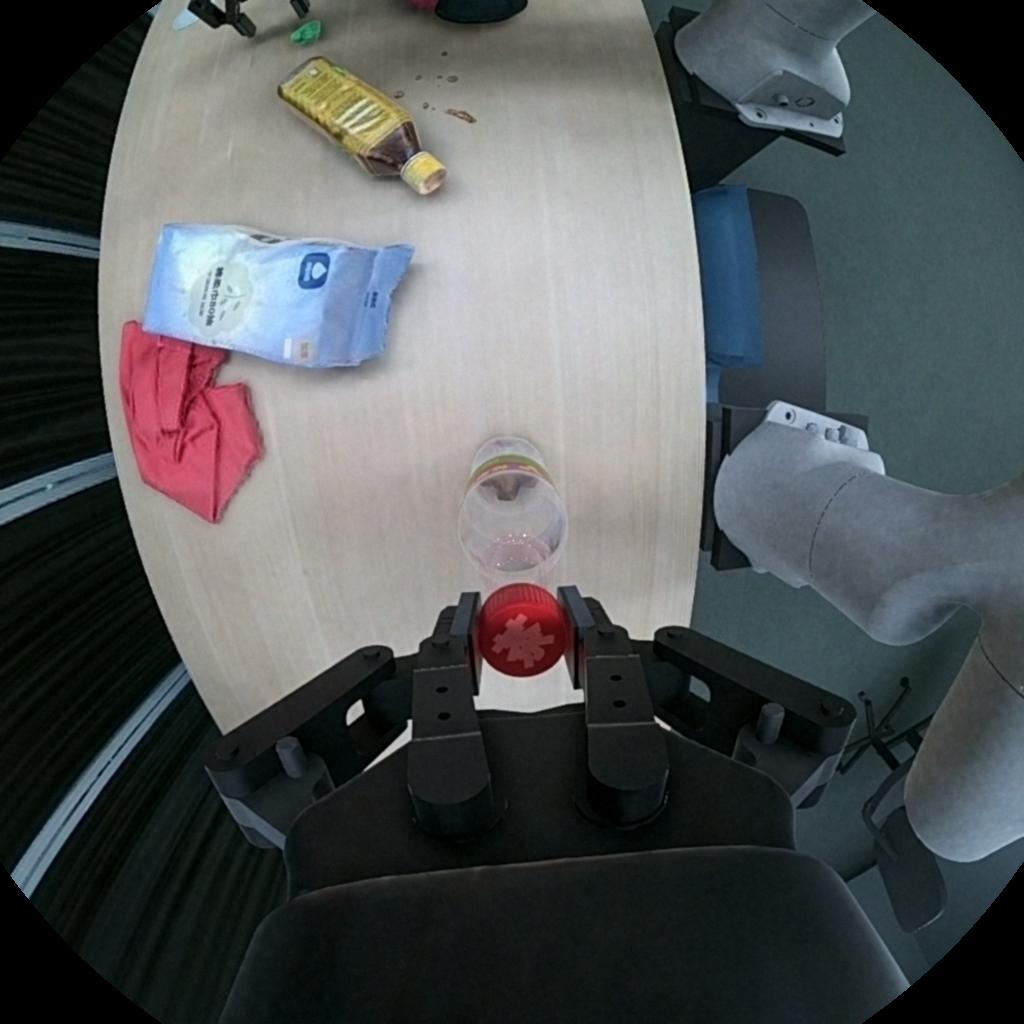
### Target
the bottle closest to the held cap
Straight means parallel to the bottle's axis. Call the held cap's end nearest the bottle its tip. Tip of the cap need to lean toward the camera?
Yes
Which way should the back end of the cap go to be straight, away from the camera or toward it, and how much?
Away from the camera, 7 degrees.
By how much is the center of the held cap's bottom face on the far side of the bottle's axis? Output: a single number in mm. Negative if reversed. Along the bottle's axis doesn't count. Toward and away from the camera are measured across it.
0.1
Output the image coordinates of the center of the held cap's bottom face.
(520, 620)
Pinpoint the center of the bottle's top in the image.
(518, 584)
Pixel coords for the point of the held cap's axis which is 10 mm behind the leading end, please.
(522, 634)
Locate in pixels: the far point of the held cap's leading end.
(523, 656)
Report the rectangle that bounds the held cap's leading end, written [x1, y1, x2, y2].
[479, 582, 562, 656]
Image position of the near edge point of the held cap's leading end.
(517, 582)
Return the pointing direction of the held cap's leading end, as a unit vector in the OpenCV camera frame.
[-0.02, -0.20, 0.98]
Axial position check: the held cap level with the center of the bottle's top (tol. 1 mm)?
No
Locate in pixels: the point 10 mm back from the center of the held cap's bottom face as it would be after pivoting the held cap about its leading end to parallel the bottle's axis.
(522, 637)
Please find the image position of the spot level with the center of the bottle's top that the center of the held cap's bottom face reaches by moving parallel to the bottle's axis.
(518, 584)
